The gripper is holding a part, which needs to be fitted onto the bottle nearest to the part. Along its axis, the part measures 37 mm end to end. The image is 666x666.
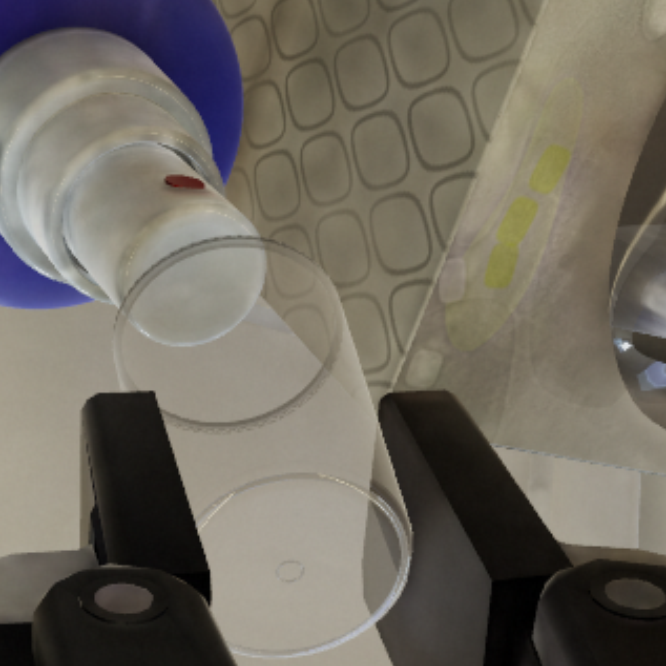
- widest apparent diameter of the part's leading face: 233 px
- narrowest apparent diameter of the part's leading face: 190 px
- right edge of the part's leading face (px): (341, 338)
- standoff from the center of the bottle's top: 8.2 mm
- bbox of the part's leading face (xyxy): [112, 234, 342, 429]
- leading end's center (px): (227, 335)
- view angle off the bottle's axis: 29 degrees
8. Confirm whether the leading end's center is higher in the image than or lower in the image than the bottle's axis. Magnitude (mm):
lower, 3.0 mm
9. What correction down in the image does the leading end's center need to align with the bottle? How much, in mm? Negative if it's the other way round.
-3.0
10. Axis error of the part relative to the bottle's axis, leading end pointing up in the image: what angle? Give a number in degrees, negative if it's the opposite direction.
9
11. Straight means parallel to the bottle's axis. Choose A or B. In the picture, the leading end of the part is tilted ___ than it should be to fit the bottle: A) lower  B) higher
B
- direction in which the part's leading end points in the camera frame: [-0.01, -0.57, 0.82]
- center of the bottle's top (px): (195, 278)
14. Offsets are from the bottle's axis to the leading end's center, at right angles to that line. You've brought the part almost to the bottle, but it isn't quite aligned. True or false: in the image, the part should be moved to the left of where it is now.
True
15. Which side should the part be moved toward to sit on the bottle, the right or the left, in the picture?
left
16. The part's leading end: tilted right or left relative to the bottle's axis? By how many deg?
right, 11 degrees
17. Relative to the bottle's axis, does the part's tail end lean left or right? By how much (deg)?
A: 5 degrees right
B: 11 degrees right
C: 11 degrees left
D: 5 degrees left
C
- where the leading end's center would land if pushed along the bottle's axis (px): (200, 304)
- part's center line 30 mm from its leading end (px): (276, 520)
